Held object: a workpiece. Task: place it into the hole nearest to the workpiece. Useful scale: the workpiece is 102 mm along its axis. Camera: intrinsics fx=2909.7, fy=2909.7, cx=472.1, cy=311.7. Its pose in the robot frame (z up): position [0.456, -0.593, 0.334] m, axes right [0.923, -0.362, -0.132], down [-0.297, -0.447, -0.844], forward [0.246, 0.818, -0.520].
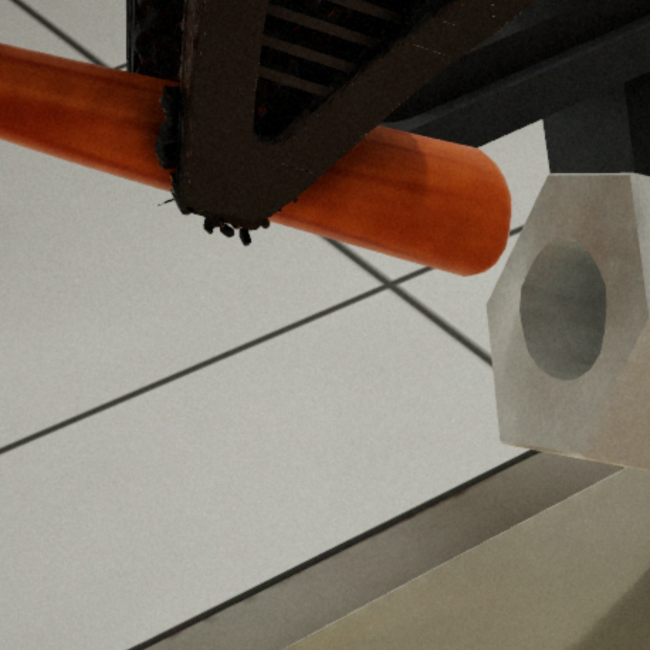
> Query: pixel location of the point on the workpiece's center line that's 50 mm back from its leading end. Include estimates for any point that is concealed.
(209, 145)
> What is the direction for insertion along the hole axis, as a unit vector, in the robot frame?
[0.86, 0.00, -0.52]
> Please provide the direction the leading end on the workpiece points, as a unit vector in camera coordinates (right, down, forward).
[0.85, 0.21, 0.48]
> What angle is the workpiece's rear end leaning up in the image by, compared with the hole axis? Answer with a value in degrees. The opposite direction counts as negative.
1
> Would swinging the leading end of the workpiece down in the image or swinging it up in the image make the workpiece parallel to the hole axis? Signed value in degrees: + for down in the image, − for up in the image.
-1
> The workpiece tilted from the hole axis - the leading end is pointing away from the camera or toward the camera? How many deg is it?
0 deg
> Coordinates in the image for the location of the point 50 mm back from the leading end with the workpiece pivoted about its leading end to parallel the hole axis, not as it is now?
(207, 153)
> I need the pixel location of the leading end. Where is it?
(486, 217)
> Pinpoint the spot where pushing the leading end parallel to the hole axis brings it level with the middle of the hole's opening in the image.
(570, 236)
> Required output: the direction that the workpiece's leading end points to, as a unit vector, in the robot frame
[0.84, -0.01, -0.54]
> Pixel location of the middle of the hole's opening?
(563, 310)
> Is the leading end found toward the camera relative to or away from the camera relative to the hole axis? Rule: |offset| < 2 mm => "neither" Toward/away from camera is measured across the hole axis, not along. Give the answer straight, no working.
away
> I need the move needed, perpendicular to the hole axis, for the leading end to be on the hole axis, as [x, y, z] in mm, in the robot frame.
[-5.3, -7.1, -8.8]
